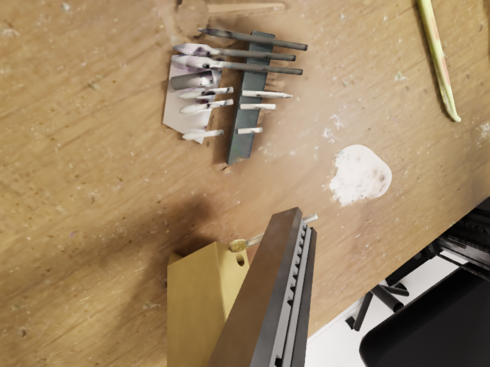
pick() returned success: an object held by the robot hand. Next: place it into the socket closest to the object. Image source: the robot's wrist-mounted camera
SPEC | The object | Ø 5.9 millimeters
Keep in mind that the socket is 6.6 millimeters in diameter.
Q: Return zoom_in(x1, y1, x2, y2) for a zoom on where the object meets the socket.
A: zoom_in(180, 190, 280, 290)
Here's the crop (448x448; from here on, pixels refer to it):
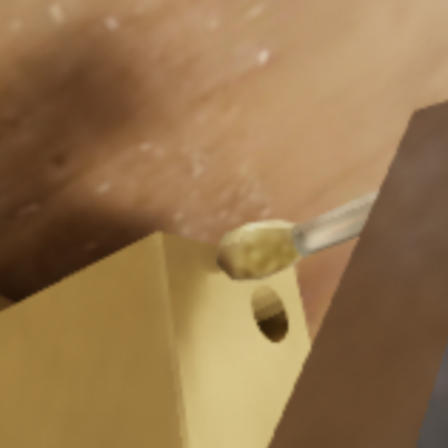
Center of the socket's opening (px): (270, 313)
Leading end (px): (224, 262)
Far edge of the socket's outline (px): (284, 305)
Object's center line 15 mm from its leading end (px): (332, 219)
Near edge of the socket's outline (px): (255, 321)
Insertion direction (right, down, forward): [-0.78, 0.48, 0.39]
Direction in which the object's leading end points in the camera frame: [-0.77, 0.44, 0.46]
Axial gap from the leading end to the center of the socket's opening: 1.6 mm
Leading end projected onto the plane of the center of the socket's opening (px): (212, 268)
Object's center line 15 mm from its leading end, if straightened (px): (334, 210)
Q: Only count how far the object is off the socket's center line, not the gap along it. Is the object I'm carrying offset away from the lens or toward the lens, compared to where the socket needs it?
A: It's offset toward the lens.
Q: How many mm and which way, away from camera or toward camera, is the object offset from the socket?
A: 7.2 mm toward the camera.
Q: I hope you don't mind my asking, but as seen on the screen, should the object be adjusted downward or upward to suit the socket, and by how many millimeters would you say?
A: Downward, 7.0 mm
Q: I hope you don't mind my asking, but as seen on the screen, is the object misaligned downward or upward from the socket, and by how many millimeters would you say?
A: Upward, 7.0 mm
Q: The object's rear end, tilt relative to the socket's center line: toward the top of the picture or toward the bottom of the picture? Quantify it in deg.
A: Down, 3 degrees
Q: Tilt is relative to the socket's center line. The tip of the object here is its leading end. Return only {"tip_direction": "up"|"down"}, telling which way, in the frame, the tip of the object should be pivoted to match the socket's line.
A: {"tip_direction": "down"}
